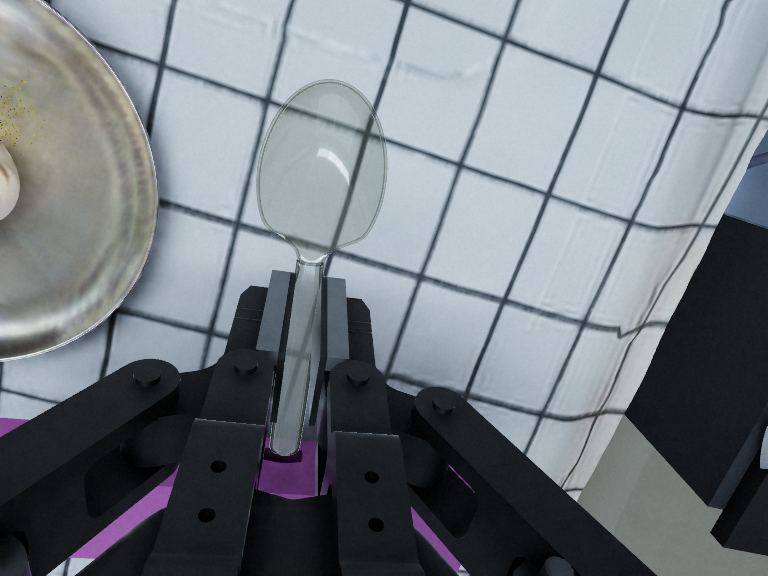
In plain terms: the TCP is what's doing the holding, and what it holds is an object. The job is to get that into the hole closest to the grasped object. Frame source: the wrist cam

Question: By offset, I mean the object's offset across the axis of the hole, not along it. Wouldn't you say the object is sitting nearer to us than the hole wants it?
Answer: Yes
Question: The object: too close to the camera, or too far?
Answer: Too close
